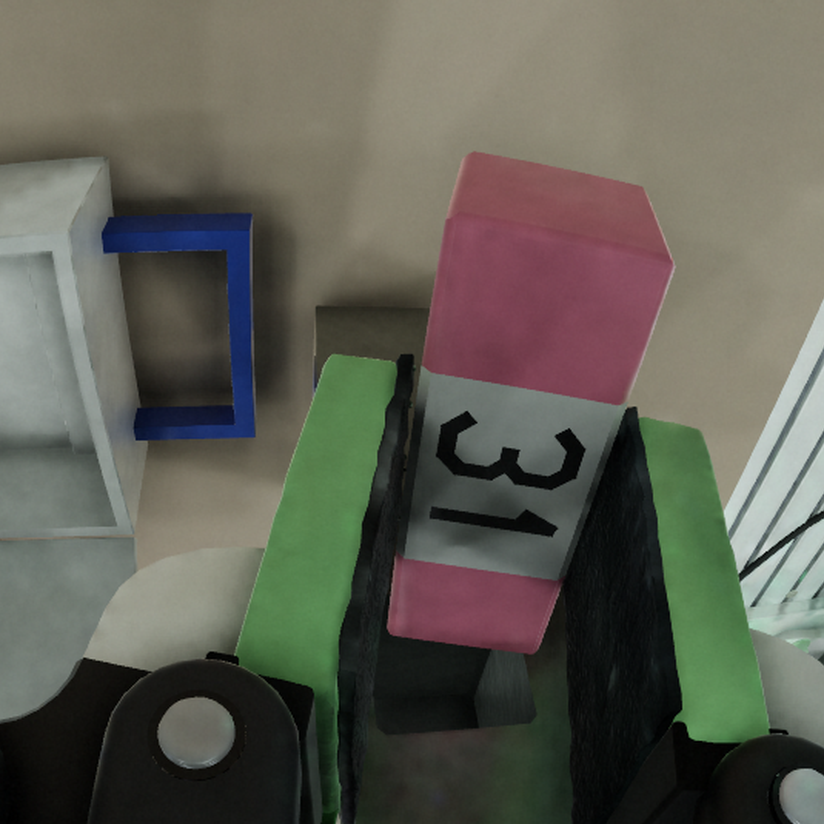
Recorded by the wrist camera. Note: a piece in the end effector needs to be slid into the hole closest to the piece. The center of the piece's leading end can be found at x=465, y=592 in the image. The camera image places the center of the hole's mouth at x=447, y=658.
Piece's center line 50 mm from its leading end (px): x=552, y=235
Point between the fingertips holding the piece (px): x=500, y=454
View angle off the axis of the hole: 30 deg
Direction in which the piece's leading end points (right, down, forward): [-0.22, 0.70, 0.68]
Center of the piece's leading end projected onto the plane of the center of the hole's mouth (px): x=462, y=604

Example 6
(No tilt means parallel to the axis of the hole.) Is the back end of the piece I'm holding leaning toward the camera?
No.

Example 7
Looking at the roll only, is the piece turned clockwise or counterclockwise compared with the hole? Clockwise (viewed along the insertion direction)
Clockwise

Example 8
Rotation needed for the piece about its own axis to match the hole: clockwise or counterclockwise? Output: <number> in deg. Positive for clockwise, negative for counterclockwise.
-13

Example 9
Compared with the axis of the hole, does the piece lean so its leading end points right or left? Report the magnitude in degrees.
Right, 2 deg

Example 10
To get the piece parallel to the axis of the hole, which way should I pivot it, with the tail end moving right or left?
Right

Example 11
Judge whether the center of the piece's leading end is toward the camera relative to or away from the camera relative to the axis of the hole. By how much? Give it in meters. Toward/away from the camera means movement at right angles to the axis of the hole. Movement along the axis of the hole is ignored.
Away, 0.0087 m

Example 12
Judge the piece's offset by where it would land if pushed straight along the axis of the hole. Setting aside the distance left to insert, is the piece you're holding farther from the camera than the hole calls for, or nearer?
Farther
